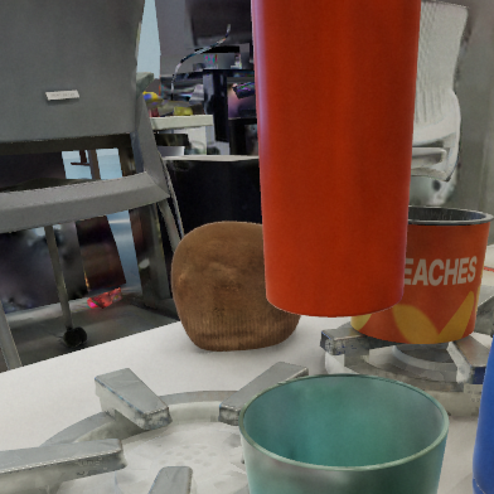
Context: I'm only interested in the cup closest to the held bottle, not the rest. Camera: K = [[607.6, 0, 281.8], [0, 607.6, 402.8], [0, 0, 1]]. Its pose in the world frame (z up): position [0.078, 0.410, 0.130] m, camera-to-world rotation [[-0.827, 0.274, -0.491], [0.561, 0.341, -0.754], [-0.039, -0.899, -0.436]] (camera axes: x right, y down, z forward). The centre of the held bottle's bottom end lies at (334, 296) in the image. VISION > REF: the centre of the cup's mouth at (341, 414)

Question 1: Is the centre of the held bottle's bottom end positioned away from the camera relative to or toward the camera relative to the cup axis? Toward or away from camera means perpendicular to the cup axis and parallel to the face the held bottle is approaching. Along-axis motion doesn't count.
away

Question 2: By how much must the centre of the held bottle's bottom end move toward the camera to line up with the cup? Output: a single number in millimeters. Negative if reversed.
26

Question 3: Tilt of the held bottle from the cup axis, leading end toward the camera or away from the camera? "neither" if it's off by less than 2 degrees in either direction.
neither

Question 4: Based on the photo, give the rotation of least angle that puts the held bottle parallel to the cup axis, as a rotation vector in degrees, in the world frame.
[1, 0, 0]

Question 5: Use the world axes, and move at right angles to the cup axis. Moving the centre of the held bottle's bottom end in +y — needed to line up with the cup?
yes

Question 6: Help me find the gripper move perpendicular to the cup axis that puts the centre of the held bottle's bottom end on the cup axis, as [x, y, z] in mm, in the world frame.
[15.1, 21.7, 0.0]

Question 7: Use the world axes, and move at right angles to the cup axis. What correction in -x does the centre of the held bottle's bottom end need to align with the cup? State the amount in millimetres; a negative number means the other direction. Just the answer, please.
-15

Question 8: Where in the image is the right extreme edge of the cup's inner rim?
(443, 414)

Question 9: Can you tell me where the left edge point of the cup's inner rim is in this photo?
(243, 413)

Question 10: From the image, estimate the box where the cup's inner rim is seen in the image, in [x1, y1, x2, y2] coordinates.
[242, 374, 443, 466]

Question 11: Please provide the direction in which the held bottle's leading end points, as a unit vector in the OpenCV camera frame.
[0.03, 0.89, 0.45]

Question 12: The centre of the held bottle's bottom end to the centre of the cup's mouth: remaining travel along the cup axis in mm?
20 mm

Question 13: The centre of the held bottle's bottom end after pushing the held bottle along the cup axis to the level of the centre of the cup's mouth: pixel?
(334, 368)

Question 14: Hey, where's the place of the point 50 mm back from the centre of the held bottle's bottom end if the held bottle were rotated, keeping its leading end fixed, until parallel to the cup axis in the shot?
(333, 69)
